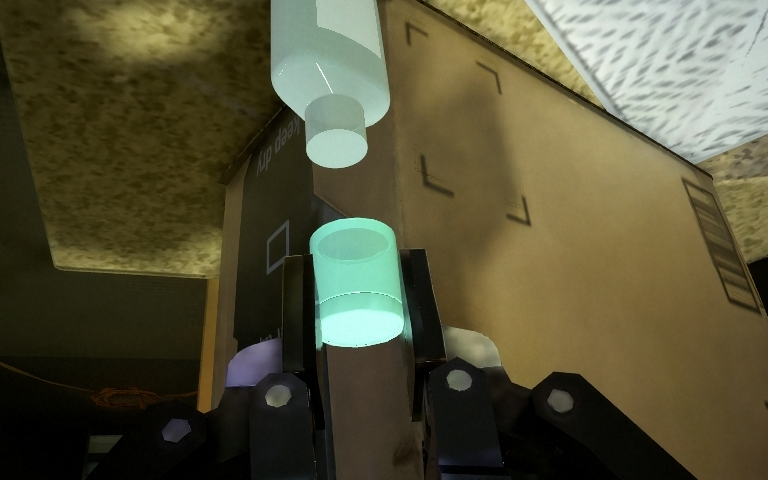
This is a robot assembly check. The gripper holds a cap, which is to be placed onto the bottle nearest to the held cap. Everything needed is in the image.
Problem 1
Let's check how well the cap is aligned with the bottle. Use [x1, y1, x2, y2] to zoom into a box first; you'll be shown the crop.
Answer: [160, 90, 520, 450]
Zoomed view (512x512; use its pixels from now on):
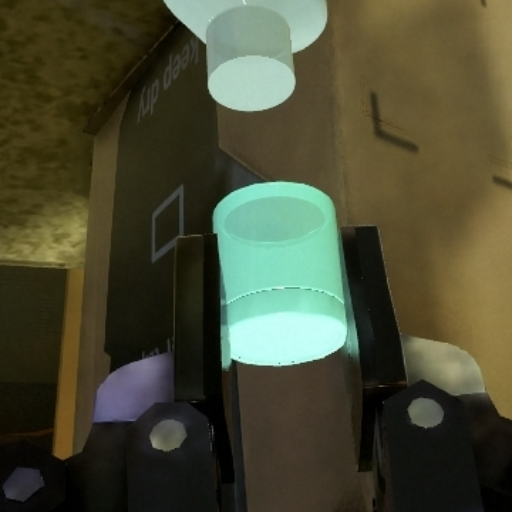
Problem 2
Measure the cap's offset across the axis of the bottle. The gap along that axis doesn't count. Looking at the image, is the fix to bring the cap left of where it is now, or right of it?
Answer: The fix is to bring it left.
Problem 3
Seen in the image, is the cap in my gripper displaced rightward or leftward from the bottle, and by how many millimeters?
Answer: Rightward, 2.3 mm
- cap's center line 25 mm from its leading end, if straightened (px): [284, 339]
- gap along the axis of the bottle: 30.4 mm
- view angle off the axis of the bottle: 51°
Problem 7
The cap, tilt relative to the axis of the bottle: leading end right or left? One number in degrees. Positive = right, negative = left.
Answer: 0
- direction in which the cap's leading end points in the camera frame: [-0.09, -0.85, 0.51]
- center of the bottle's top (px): [251, 84]
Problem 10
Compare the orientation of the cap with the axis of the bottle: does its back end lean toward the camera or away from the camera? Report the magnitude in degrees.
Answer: 0°
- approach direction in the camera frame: [-0.09, -0.86, 0.51]
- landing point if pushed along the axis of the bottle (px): [263, 84]
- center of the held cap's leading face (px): [273, 213]
